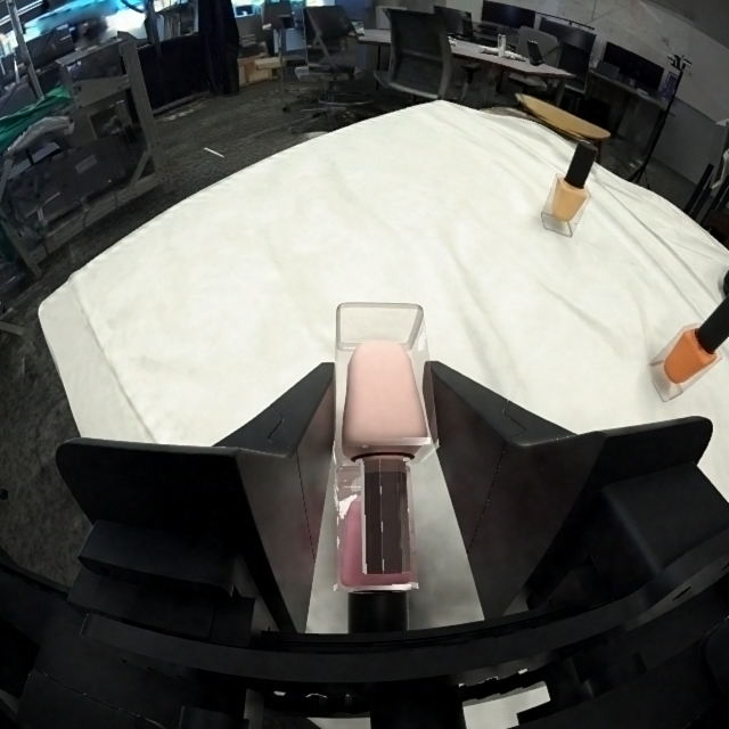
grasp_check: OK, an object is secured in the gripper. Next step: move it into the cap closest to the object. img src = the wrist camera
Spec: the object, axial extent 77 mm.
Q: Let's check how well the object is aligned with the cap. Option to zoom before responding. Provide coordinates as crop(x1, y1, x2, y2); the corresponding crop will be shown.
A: crop(280, 420, 530, 670)
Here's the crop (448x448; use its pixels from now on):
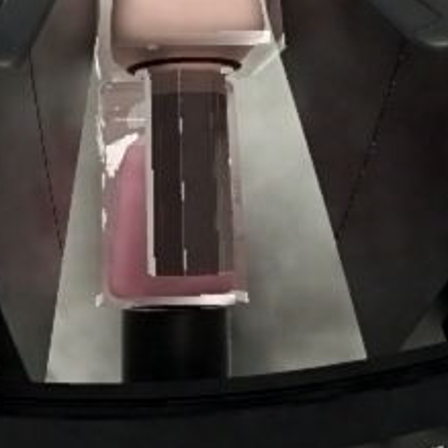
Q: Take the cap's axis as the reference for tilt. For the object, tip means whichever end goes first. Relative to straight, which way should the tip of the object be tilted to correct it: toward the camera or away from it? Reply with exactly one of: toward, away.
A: toward
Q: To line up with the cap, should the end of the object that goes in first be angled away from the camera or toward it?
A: toward
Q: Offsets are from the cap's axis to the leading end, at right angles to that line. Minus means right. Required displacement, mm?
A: 2.5 mm
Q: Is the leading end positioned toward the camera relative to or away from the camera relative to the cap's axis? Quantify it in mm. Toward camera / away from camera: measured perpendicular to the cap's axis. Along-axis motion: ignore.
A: Hard to tell from this view: probably between 28.0 mm toward and 0.0 mm. I'd look again from closer, or from another side.
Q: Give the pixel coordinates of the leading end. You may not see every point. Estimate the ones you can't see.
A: x=190, y=272
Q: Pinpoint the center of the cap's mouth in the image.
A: x=174, y=307
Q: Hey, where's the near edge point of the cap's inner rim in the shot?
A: x=174, y=309
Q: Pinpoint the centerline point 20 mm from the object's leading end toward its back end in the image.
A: x=187, y=144
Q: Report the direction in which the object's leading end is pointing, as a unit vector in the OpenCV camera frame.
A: [0.02, 0.90, -0.44]
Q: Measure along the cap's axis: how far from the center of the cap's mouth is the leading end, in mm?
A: 5.6 mm
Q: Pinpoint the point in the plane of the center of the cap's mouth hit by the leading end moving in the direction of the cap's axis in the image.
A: x=191, y=308
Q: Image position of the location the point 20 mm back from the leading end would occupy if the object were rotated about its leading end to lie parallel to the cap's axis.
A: x=187, y=147
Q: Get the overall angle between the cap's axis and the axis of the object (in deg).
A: 7
